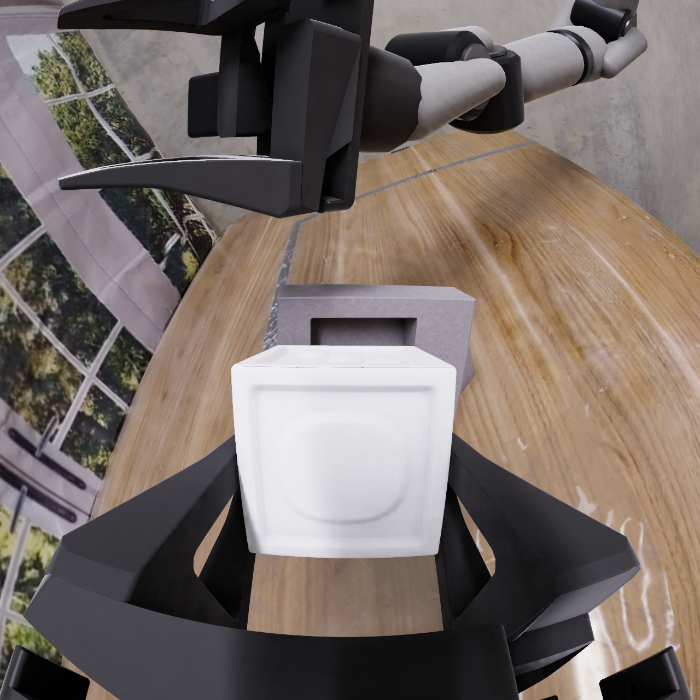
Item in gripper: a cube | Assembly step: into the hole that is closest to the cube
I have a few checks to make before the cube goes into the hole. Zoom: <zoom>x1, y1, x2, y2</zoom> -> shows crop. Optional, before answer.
<zoom>180, 290, 520, 630</zoom>
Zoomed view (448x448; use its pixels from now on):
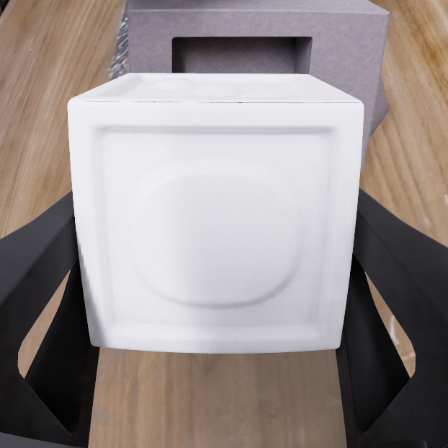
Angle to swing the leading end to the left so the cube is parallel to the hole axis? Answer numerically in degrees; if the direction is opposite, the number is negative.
3
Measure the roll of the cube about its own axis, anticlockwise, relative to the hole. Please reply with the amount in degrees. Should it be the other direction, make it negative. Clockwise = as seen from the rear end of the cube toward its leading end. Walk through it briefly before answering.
Across its leading end, its midline runs from (128,162) to (307,163)
Matched to the hole, that would run from (128,161) to (307,164)
So it's rolled about 1° anticlockwise
Final answer: 1
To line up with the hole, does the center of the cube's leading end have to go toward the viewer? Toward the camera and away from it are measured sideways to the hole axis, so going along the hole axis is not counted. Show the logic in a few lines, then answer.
Leading end at (217,164), hole at (240,102)
Gap along the axis ≈ 48.2 mm
Pushed straight in, it lands at (201,96)
Its miss has a component of 18.4 px toward the viewer
Scale that way ≈ 2.31 px/mm
Offset = 18.4 / 2.31 = 8.0 mm
Final answer: no
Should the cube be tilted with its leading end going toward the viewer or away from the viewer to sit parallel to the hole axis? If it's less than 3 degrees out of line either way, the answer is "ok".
toward
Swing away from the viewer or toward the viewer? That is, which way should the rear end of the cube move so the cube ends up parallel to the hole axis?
away
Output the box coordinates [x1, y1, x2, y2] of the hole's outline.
[171, 36, 312, 163]
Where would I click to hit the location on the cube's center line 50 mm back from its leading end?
(214,237)
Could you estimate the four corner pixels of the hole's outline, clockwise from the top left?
(171,37), (312,36), (298,157), (172,163)
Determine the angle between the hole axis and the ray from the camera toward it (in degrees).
27 degrees
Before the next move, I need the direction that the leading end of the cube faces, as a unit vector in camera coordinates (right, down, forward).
[0.00, -0.10, 0.99]
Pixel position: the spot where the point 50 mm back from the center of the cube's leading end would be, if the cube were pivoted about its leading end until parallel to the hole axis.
(250,292)
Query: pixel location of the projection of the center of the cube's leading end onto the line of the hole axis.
(268,170)
